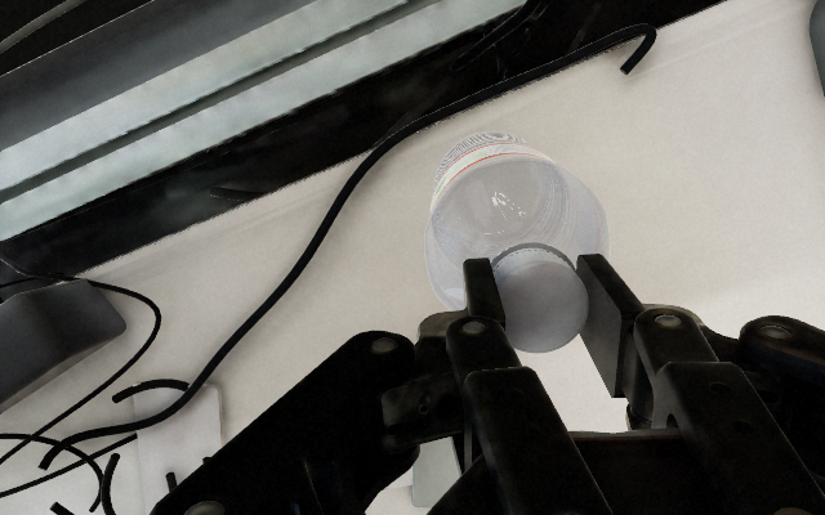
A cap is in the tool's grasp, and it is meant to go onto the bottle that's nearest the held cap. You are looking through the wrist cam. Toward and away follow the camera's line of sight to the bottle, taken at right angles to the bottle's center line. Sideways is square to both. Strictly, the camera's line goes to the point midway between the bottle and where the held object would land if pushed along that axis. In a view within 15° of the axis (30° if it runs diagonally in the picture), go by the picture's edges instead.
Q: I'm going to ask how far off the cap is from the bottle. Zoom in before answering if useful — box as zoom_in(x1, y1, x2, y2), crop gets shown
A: zoom_in(410, 180, 600, 370)
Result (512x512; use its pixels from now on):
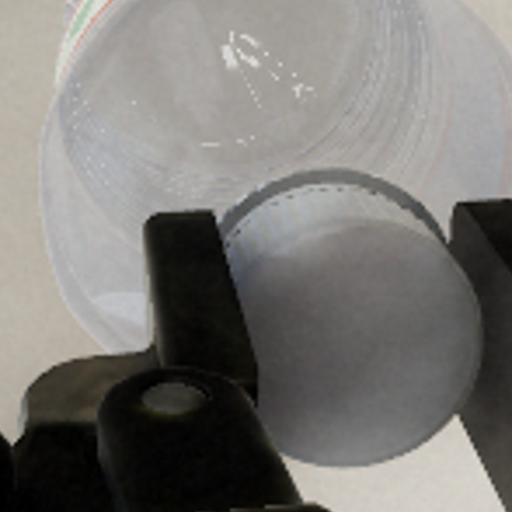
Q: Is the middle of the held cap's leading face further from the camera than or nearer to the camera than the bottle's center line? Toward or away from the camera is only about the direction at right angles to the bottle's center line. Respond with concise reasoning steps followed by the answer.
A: Leading end at (322, 293), bottle at (318, 264)
Gap along the axis ≈ 14.6 mm
Pushed straight on, it lands at (306, 252)
Its miss has a component of 15.7 px nearer to the camera
Scale that way ≈ 8.45 px/mm
Offset = 15.7 / 8.45 = 1.9 mm
=> Nearer
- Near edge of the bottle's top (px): (280, 169)
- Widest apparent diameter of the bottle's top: 213 px
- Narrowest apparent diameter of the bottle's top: 198 px
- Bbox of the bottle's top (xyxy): [214, 163, 424, 362]
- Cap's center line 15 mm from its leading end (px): (348, 344)
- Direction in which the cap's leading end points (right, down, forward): [0.01, -0.28, 0.96]
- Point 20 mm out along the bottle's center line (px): (342, 323)
